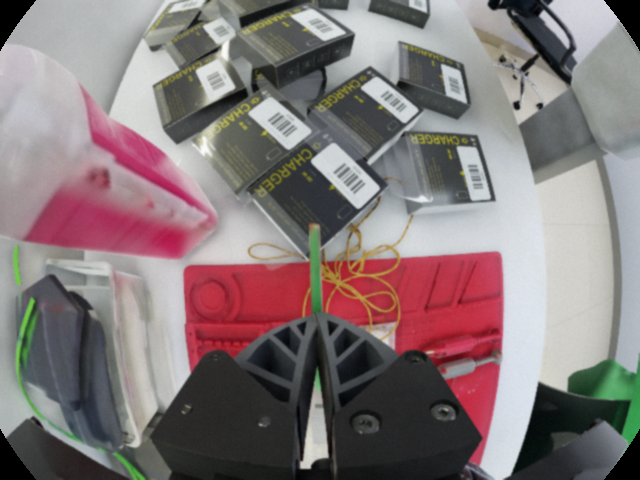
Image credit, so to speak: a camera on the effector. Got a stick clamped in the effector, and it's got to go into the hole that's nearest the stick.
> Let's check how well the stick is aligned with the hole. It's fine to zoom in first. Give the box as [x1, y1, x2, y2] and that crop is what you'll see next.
[260, 340, 360, 440]
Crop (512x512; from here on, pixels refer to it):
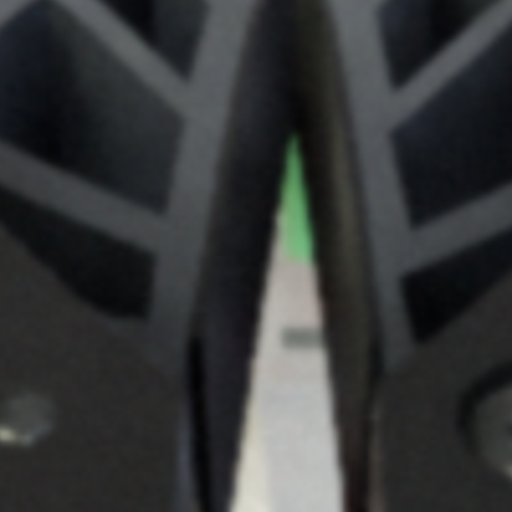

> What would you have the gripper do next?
Swing the stick's tail end 5.2° away from the camera, pivoting on its leading end. Turn it 14.3° counterclockwise, as seen from its tail end. Shift the stick 8.9 mm toward the camera. Then guide it straight in.

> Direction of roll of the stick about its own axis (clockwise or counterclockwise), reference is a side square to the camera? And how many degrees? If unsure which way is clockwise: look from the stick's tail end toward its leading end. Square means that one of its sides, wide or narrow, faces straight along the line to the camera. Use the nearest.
Hard to tell from this view: probably between 37.0° clockwise and 9.0° clockwise. I'd look again from closer, or from another side.

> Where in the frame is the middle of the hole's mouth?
(310, 338)

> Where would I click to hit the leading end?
(307, 259)

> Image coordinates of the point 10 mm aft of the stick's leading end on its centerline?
(306, 226)

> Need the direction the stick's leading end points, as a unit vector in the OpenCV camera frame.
[0.02, 0.86, 0.50]

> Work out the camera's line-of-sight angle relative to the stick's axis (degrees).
26.1

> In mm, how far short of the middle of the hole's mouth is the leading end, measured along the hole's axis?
6.8 mm

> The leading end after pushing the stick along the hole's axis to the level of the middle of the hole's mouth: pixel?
(308, 284)

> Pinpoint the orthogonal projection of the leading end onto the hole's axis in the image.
(309, 315)

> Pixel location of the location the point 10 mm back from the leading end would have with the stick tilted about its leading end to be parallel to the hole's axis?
(306, 220)
